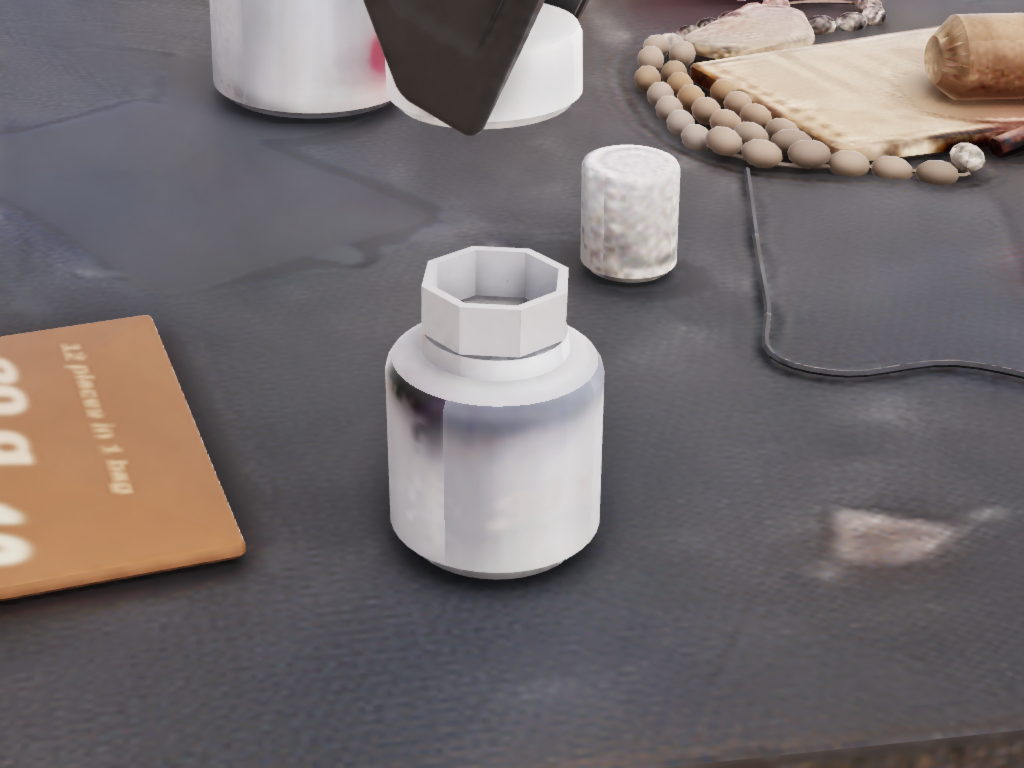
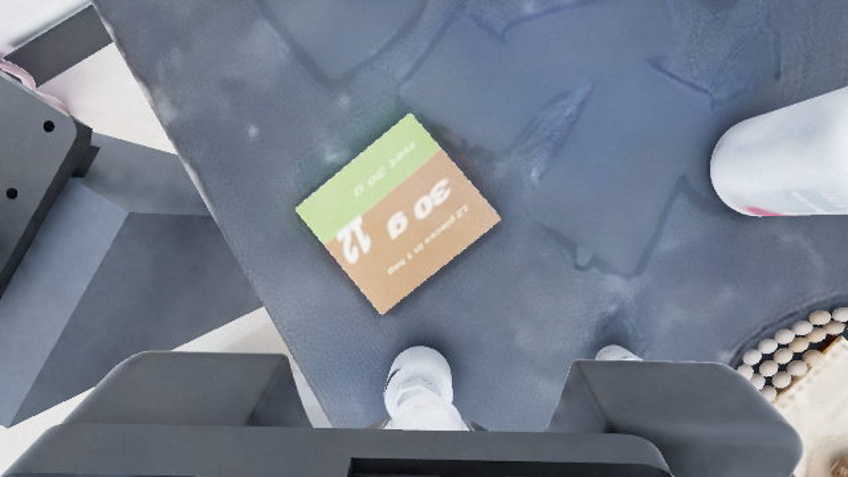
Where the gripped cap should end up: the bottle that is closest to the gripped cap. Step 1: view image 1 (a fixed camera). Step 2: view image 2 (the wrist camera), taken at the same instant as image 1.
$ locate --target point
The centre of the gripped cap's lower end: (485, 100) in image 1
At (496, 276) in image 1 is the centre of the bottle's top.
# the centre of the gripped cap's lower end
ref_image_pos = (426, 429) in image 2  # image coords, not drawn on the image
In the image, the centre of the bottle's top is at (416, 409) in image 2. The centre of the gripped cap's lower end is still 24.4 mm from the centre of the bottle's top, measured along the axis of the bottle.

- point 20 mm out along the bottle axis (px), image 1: (498, 145)
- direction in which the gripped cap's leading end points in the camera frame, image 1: [0.02, 0.88, 0.47]
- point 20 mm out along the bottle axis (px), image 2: (414, 433)
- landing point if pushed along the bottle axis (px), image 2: (427, 401)
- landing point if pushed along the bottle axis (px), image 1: (482, 259)
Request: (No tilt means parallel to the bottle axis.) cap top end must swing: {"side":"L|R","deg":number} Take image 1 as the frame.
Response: {"side":"R","deg":2}
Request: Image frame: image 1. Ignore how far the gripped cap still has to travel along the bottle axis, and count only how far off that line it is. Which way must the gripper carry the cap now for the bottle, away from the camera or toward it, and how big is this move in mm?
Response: Toward the camera, 5.8 mm.
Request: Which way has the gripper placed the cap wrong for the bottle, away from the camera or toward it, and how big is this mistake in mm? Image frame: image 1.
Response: Away from the camera, 5.8 mm.
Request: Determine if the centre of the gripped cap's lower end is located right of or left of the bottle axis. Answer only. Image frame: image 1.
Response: left
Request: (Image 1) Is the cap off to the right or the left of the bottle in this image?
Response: The left
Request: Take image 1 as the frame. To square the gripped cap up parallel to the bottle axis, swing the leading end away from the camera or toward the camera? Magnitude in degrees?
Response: away, 1 deg
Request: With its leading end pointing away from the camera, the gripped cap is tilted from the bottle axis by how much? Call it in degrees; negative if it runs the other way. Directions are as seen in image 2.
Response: 2
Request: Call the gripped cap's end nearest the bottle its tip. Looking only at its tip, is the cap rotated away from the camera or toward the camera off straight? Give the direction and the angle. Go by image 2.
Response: Away from the camera, 2°
